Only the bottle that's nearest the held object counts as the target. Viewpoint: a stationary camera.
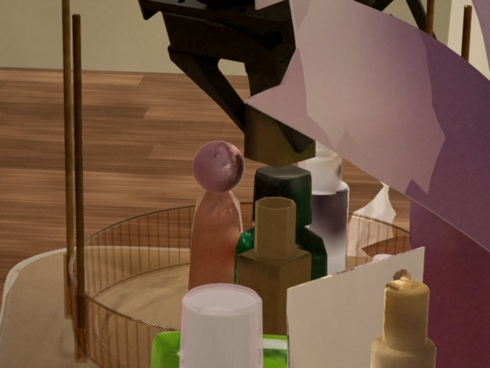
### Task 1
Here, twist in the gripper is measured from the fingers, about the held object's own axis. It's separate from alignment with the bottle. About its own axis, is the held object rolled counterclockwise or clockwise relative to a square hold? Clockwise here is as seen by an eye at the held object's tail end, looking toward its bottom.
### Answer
clockwise
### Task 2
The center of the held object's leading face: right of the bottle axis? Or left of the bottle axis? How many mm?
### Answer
right, 1.6 mm
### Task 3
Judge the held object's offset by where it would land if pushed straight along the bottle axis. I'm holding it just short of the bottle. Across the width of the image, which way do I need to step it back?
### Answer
To the left.
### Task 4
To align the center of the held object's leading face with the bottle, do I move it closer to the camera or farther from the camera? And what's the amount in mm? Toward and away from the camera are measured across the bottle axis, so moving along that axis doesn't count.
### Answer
farther, 6.8 mm
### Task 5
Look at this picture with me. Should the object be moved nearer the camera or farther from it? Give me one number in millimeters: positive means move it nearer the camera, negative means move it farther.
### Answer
-6.8 mm
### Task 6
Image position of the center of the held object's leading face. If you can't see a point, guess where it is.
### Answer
(279, 156)
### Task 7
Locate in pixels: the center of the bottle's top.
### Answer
(275, 203)
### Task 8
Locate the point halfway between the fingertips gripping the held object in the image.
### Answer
(283, 142)
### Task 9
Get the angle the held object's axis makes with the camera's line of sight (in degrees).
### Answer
72.7°
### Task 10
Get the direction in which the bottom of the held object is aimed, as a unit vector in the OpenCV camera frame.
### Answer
[-0.01, 0.95, 0.32]
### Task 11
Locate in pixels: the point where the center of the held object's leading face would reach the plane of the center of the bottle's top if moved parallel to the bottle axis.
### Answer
(278, 207)
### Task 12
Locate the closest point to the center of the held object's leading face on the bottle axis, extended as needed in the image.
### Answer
(277, 153)
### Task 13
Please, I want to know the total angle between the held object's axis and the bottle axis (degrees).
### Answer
0.8°
